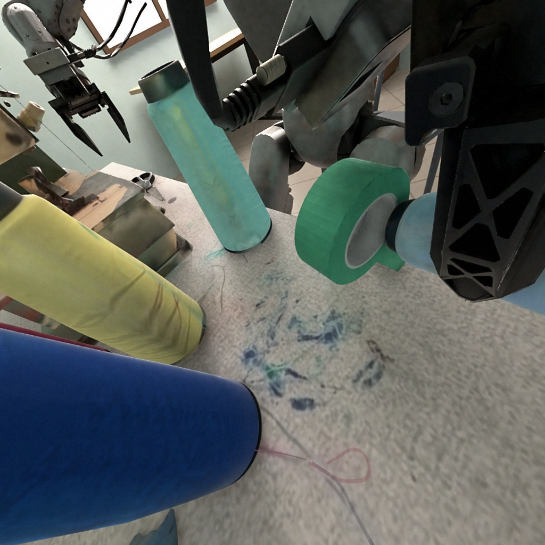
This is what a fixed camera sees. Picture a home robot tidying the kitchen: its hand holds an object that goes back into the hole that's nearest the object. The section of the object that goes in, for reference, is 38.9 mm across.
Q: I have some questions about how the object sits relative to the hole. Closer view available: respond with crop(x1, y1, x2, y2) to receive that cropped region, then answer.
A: crop(300, 130, 450, 280)
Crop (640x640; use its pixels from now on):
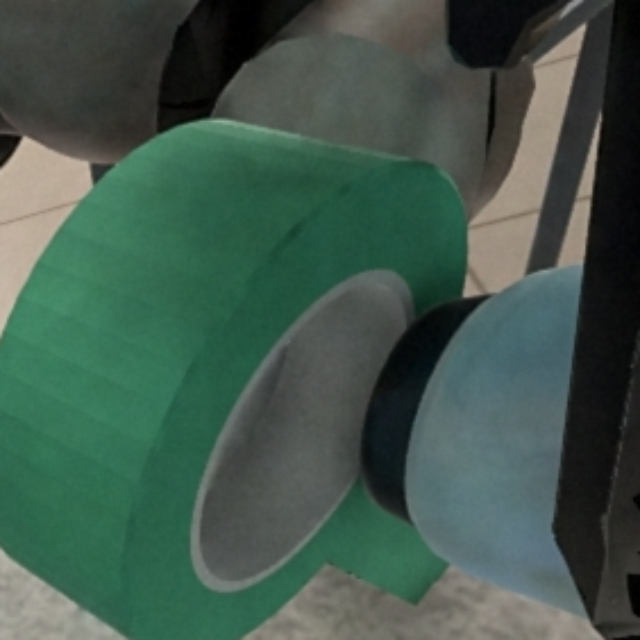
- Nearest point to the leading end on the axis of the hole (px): (325, 452)
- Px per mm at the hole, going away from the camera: 3.3

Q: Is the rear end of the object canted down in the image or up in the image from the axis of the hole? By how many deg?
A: Up, 10°
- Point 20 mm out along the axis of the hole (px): (461, 512)

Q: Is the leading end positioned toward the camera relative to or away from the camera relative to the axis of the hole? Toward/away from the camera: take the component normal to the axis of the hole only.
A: Away

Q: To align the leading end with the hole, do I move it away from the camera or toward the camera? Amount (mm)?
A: Toward, 19.5 mm
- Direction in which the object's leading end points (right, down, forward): [-0.57, -0.33, 0.75]
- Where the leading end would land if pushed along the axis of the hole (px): (396, 400)
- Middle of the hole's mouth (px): (305, 443)

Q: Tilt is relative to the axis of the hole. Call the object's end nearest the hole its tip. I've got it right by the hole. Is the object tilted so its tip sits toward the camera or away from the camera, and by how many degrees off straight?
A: Tip away from the camera, 7°
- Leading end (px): (416, 408)
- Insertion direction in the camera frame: [-0.60, -0.50, 0.62]
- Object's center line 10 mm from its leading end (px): (494, 421)
